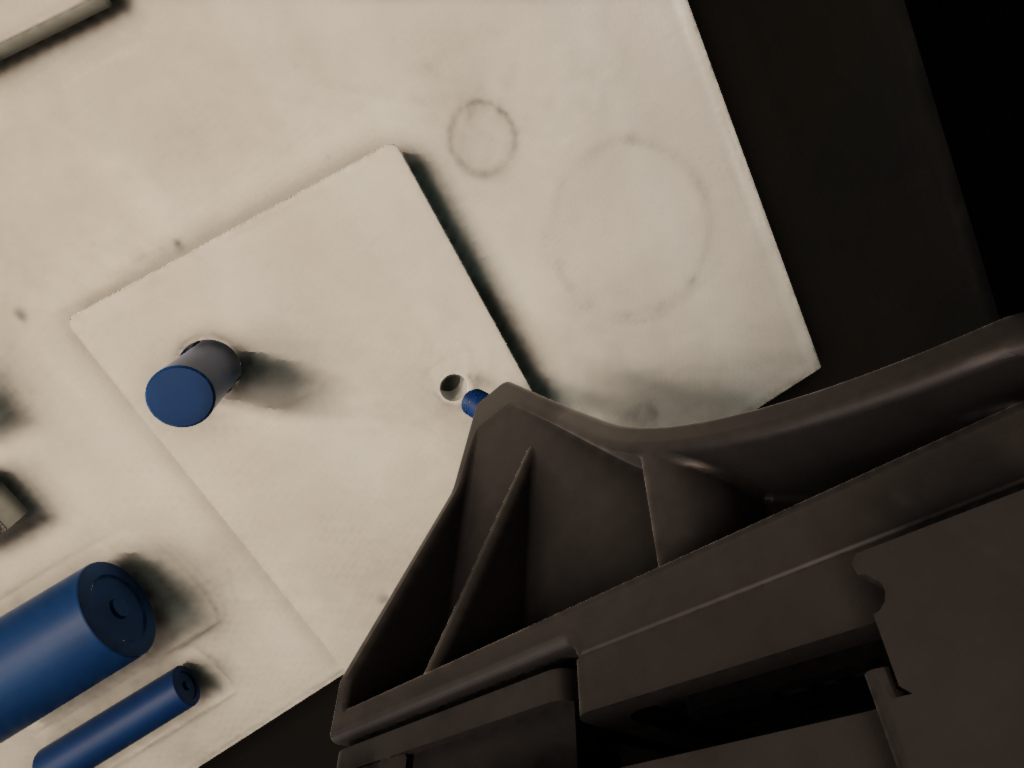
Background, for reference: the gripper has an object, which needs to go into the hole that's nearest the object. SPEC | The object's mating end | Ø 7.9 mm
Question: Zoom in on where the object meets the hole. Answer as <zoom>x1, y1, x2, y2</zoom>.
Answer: <zoom>410, 340, 530, 460</zoom>
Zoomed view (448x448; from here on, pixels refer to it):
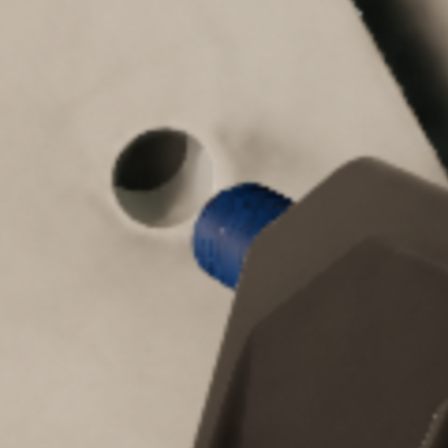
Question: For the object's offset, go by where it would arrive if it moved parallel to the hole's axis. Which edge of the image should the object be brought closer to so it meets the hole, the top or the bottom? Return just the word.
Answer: bottom
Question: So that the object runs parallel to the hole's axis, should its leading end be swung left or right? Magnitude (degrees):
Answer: Can't tell exactly from this view: somewhere between 17.0° left and 17.0° right. I'd look again from closer, or from another side.
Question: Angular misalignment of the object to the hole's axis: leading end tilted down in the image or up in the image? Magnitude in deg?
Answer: Can't tell exactly from this view: somewhere between 13.0° up and 22.0° down. I'd look again from closer, or from another side.
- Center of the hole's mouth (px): (164, 178)
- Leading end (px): (240, 232)
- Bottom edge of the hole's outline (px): (165, 227)
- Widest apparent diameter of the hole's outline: 101 px
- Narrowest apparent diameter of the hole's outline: 96 px
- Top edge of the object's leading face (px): (239, 180)
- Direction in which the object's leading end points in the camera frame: [-0.45, -0.20, 0.87]
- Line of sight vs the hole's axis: 16.1°
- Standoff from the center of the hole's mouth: 33.4 mm
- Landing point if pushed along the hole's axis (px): (167, 138)
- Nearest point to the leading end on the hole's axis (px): (236, 279)
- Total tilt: 12.3°
